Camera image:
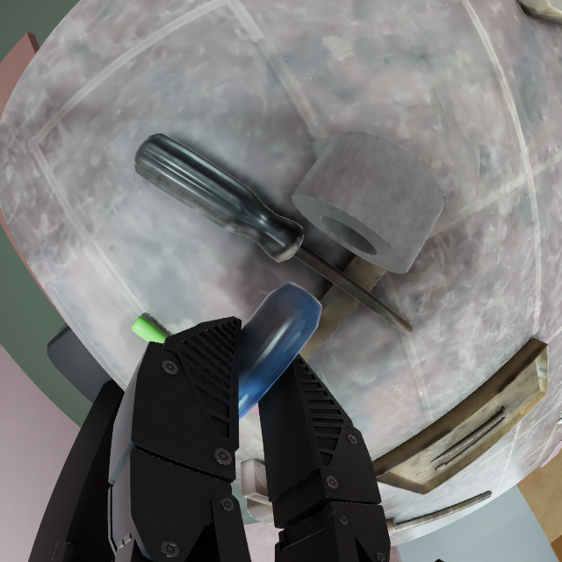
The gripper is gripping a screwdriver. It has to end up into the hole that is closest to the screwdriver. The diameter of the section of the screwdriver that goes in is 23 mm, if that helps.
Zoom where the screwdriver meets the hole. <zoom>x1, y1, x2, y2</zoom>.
<zoom>160, 150, 490, 480</zoom>
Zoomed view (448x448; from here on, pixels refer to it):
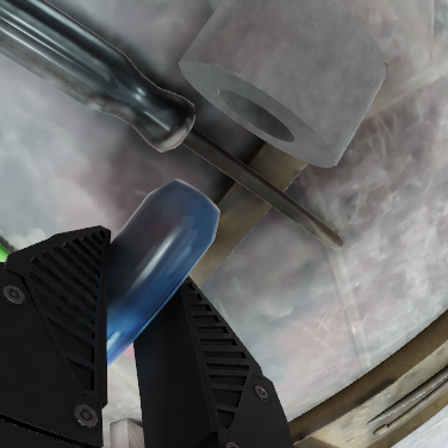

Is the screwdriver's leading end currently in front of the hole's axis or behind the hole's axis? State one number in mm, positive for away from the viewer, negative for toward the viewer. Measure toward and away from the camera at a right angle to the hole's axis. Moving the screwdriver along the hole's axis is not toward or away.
2.7

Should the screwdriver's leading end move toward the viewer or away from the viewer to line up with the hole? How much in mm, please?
2.7 mm toward

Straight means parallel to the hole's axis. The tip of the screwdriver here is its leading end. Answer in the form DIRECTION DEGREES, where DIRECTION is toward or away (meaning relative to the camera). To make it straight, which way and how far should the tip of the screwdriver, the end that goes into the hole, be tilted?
away 9

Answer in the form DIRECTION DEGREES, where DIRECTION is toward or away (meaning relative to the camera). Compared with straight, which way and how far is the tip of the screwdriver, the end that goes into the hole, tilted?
toward 9

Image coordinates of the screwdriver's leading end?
[200, 191]

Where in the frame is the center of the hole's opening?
[255, 116]

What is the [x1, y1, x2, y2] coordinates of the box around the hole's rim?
[218, 89, 294, 142]

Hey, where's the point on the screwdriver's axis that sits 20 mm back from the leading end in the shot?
[160, 245]

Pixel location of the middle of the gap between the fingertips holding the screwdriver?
[121, 278]

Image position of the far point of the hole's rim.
[250, 123]

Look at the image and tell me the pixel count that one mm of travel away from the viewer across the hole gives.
0.8

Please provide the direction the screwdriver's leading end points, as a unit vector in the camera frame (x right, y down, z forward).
[0.58, -0.79, -0.20]

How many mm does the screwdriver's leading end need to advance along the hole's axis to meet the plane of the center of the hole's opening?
26.0 mm

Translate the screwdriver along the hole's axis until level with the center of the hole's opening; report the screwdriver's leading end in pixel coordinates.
[251, 115]

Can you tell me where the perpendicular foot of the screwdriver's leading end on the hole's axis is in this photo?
[204, 194]

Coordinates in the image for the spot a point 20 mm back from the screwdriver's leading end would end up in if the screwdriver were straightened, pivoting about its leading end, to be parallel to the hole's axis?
[161, 249]

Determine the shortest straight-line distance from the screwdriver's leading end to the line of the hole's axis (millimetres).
3.0

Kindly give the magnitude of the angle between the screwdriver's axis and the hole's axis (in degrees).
9
